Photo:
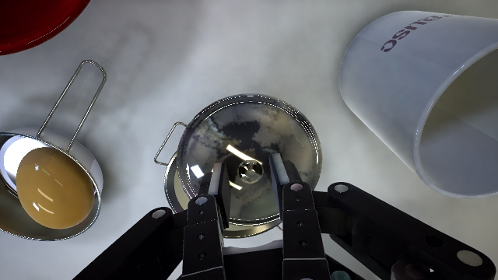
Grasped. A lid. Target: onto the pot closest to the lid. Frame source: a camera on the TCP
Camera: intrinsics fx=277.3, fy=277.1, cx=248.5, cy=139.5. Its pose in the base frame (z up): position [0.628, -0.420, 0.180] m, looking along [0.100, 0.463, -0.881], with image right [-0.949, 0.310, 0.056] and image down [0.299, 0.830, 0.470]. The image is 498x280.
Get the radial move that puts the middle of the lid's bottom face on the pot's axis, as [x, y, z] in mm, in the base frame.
[17.8, 22.3, 0.0]

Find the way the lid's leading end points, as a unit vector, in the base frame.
[0.03, 0.13, -0.99]

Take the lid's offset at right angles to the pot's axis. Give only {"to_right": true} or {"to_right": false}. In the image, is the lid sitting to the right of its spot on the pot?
{"to_right": true}

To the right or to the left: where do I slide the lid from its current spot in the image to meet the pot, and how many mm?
To the left, 11 mm

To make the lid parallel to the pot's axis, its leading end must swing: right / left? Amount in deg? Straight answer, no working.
Left, 1 degree

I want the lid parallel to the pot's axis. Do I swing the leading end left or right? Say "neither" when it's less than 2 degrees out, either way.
neither

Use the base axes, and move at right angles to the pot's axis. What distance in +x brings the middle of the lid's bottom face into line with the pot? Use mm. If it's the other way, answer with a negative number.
18

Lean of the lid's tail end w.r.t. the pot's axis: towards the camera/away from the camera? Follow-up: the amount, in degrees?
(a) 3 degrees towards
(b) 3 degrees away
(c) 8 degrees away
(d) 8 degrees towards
d

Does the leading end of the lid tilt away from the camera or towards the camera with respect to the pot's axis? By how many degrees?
Away, 8 degrees

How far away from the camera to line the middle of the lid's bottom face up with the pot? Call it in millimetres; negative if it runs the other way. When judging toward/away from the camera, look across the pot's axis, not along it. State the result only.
26

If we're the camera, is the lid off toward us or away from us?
toward us

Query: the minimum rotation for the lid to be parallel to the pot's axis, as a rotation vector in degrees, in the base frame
[-8, 2, 0]

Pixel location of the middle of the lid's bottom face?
(249,165)

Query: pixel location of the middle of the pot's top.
(234,188)

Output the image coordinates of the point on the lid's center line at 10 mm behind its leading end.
(250,172)

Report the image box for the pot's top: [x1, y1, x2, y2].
[163, 125, 303, 237]

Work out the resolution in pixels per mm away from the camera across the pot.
1.1

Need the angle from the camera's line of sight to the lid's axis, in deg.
26 degrees

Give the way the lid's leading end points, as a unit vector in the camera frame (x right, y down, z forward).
[-0.04, -0.35, 0.94]

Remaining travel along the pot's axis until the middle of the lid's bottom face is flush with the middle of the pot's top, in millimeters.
11 mm

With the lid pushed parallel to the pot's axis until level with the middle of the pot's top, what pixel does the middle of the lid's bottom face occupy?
(248,156)

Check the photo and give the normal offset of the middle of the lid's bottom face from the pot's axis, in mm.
29 mm
